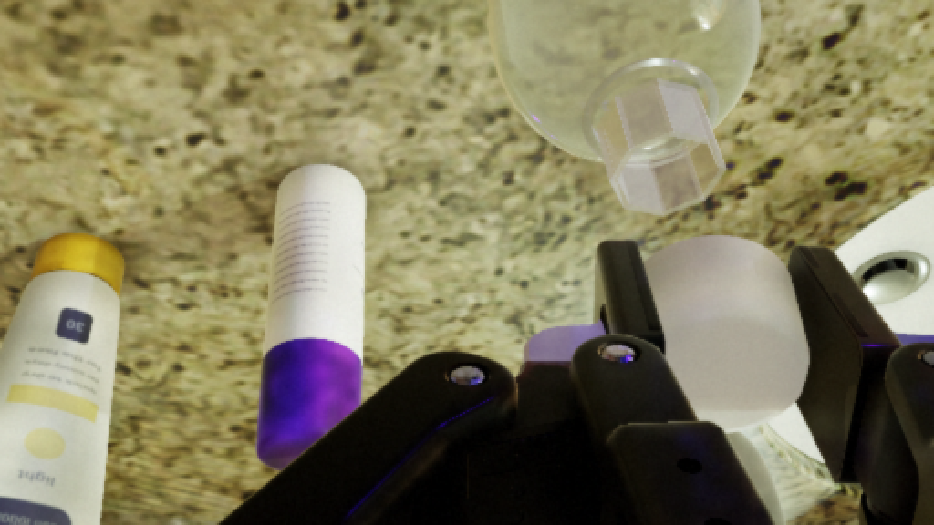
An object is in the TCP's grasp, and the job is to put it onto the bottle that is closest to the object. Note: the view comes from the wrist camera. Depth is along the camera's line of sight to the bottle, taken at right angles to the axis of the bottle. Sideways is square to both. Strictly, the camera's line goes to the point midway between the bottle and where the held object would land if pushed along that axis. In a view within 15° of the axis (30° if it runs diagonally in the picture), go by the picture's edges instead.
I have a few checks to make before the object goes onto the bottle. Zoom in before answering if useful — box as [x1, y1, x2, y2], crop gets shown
[410, 30, 860, 480]
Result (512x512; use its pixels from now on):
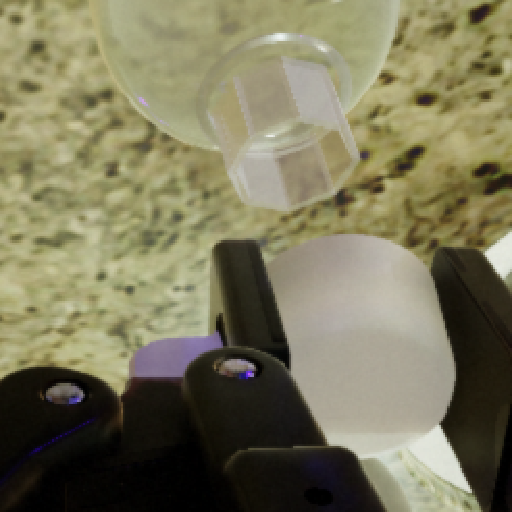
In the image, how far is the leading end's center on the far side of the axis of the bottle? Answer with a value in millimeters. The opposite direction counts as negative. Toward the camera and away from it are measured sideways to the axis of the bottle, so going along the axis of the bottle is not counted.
-3.2
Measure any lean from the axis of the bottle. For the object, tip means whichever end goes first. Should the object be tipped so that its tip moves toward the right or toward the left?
Its tip should move toward the left.
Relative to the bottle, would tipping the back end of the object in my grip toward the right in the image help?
Yes
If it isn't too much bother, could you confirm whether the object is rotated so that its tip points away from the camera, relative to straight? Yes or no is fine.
Yes
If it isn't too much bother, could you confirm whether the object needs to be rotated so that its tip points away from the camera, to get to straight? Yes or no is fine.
No
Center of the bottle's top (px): (294, 166)
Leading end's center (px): (339, 307)
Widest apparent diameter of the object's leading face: 193 px
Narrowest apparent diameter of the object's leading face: 139 px
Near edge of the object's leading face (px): (318, 236)
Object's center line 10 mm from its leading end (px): (347, 353)
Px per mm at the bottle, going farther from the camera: 4.1
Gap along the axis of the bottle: 33.8 mm
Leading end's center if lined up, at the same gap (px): (342, 319)
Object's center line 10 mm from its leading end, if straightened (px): (356, 360)
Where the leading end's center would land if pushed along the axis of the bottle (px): (290, 153)
